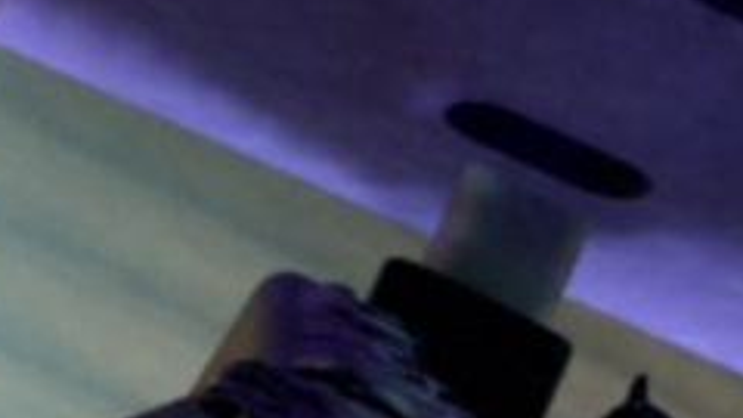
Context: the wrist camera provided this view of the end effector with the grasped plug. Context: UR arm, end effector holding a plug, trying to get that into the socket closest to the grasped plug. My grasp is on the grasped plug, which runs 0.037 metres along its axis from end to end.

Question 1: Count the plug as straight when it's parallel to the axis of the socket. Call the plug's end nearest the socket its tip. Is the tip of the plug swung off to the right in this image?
Yes.

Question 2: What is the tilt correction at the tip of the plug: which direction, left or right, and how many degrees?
Left, 6°

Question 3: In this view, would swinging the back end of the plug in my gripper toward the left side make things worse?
Yes

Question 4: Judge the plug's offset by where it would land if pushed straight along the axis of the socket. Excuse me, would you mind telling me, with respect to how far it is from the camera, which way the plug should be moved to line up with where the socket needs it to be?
Farther from the camera

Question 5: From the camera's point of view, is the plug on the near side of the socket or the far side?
The near side.

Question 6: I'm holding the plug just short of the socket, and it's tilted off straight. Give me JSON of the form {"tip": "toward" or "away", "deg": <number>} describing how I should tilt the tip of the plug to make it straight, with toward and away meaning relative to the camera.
{"tip": "away", "deg": 8}

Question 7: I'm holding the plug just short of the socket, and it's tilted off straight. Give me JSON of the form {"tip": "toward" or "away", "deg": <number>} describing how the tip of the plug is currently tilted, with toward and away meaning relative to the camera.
{"tip": "toward", "deg": 8}
